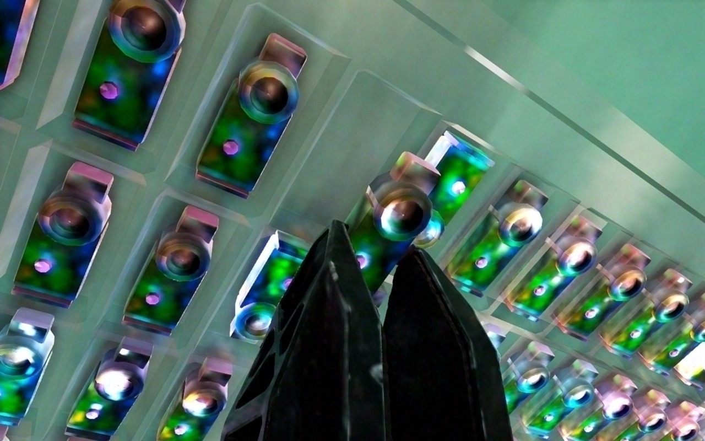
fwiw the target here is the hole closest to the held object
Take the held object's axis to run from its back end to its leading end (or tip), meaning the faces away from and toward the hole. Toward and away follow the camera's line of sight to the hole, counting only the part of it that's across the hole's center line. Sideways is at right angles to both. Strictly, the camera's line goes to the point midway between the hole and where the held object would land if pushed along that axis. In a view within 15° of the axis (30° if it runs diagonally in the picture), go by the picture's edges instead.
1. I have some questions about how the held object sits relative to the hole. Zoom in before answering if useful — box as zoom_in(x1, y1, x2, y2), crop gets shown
zoom_in(150, 0, 530, 380)
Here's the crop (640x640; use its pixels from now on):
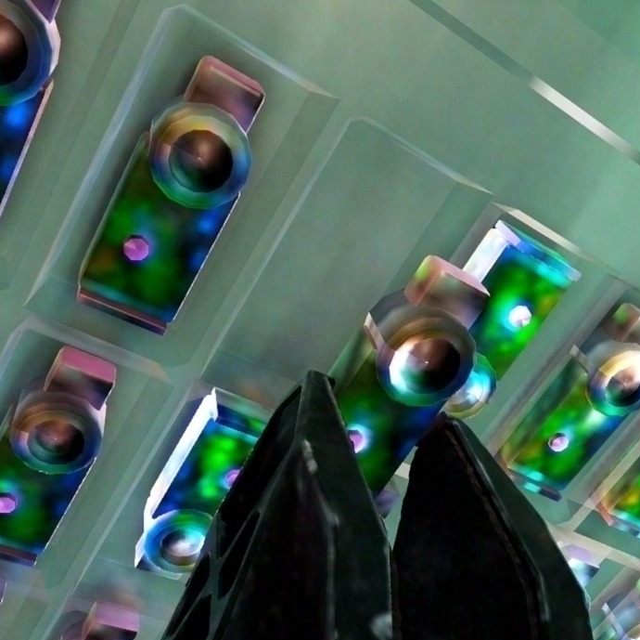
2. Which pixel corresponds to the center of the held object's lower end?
(380, 372)
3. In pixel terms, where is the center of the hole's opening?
(343, 289)
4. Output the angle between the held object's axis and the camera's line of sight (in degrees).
33.7°
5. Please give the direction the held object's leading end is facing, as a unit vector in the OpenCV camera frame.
[-0.20, -0.50, 0.84]
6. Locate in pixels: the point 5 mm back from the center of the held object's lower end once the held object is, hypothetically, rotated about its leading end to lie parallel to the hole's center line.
(390, 392)
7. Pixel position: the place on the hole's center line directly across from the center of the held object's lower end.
(359, 323)
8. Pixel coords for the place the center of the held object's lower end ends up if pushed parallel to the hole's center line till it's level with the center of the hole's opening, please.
(363, 335)
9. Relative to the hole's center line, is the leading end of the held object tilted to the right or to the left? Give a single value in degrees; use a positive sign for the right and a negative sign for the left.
-0.4
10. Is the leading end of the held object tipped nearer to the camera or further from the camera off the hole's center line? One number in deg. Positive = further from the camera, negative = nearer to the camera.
0.0
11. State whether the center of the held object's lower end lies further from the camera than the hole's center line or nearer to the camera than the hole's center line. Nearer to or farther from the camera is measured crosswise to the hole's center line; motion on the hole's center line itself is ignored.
Further
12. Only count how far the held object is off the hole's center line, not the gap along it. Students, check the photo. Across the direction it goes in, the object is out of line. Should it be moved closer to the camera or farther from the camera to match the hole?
Closer
